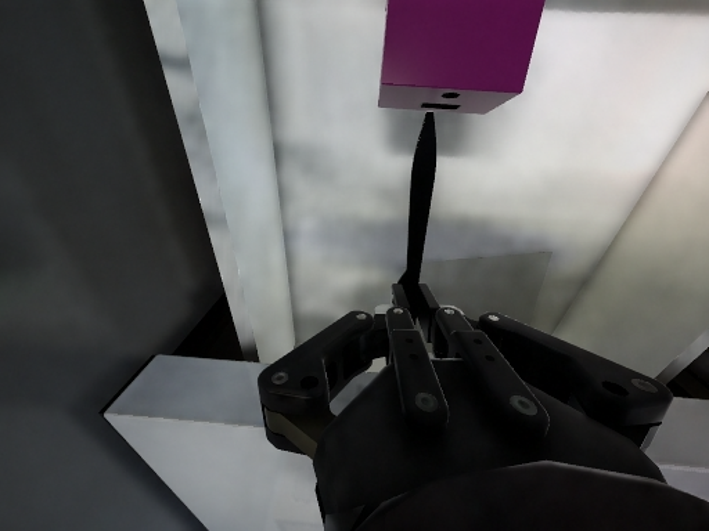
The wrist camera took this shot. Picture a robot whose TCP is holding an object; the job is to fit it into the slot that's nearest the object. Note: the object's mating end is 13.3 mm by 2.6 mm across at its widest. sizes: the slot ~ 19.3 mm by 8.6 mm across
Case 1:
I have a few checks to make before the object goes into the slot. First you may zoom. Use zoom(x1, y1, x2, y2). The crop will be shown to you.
zoom(350, 80, 490, 220)
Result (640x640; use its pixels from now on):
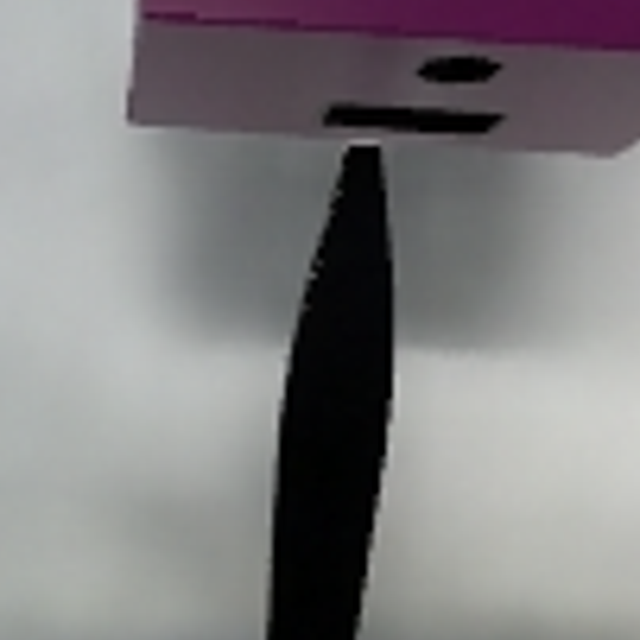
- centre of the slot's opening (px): (410, 120)
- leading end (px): (363, 147)
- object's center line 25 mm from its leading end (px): (340, 383)
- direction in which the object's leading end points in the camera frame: [0.01, -0.94, -0.34]
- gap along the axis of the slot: 3 mm
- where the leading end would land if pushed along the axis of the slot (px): (368, 115)
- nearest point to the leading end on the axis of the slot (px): (405, 152)

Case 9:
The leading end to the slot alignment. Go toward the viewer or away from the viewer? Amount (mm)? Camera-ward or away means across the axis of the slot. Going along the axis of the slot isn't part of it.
Unclear from this view: somewhere between 0 mm and 10 mm away. A closer look or another angle would help.

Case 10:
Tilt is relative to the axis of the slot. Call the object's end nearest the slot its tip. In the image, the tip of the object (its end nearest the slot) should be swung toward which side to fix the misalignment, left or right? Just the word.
right

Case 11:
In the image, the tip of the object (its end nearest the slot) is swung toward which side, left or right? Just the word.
left
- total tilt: 4°
